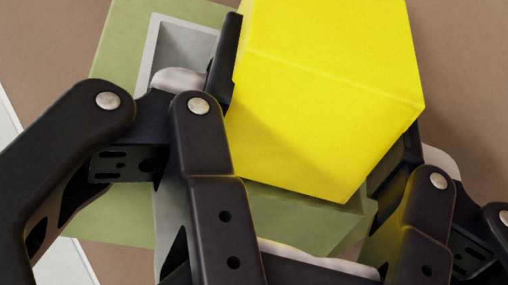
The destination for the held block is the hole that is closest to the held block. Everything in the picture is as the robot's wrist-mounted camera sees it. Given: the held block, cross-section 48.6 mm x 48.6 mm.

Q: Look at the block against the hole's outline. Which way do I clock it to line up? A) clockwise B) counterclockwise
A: B

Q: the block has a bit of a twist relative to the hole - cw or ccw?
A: cw

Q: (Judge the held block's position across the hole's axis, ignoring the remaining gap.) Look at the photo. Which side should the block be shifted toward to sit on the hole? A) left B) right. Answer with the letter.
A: A

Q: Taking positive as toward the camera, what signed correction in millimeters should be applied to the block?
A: -8.4 mm

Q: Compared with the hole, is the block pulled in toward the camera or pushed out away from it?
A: Pulled in
